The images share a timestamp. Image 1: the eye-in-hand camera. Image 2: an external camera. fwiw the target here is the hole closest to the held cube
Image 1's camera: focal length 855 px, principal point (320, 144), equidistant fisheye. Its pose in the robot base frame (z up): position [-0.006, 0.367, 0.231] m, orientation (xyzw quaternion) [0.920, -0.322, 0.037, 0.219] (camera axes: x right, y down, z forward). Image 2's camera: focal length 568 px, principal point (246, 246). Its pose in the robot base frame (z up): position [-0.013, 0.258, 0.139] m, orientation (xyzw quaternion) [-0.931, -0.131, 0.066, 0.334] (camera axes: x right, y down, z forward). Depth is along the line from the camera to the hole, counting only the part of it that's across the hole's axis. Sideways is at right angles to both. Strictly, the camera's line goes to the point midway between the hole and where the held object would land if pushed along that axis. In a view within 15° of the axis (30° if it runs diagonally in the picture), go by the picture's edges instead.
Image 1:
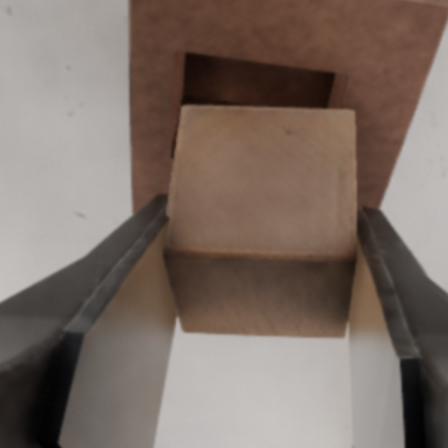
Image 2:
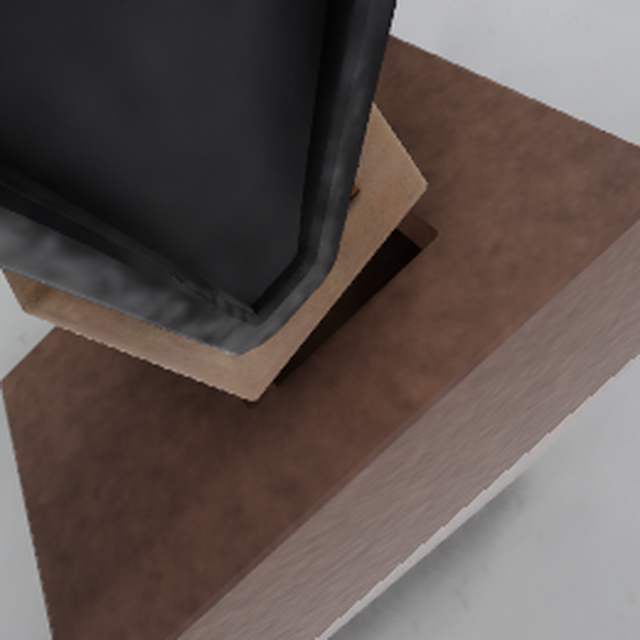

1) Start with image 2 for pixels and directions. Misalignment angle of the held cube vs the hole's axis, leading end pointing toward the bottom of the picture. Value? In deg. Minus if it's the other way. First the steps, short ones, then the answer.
Leading end at (261, 232)
10 mm back along its center line: (214, 194)
If it were straight, that would be at (216, 189)
The difference has a component of 4.8 px toward the bottom of the picture
At about 8.89 px/mm, that's 4.8 / 8.89 = 0.5 mm
Its back end leans asin(0.5 / 10) = 3° that way, so its leading end points toward the top of the picture
So: -3
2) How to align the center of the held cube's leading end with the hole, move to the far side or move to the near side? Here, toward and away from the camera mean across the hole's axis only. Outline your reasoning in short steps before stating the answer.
Image 2: leading end at (261, 232), hole at (278, 251)
Image 1: leading end at (269, 155), hole at (253, 119)
Let g be the gap along the axis, d the offset away from image 2's camera, and s the offset downward in image 2
s ≈ -0.3 mm
In image 2 it looks 3.1 mm out along the axis: 0.67 g + 0.74 d = 3.1
In image 1 it looks 3.8 mm across the axis (right is positive): -1.0 d + 0.05 s = 3.8
Solving: g = 8.8 mm, d = -3.8 mm
So: far side
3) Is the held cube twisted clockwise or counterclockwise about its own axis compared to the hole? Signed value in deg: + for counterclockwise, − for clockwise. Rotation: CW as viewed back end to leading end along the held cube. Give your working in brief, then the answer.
Across its leading end, its midline runs from (187, 326) to (337, 138)
Matched to the hole, that would run from (181, 317) to (346, 144)
So it's rolled about 7° counterclockwise
So: 7
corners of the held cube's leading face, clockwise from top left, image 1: (181, 102), (355, 107), (346, 201), (196, 196)
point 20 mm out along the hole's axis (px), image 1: (243, 203)
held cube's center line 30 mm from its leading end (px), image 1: (260, 300)
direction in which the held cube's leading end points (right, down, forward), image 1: [0.02, -0.80, 0.60]
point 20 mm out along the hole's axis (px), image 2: (193, 171)
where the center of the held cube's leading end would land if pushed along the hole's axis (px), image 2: (295, 263)
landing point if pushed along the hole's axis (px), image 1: (273, 120)
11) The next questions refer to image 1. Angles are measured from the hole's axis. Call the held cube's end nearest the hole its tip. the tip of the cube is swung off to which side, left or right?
left
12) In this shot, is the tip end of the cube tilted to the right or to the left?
It's tilted to the left.
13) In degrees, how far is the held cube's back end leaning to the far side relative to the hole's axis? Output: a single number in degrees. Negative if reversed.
3
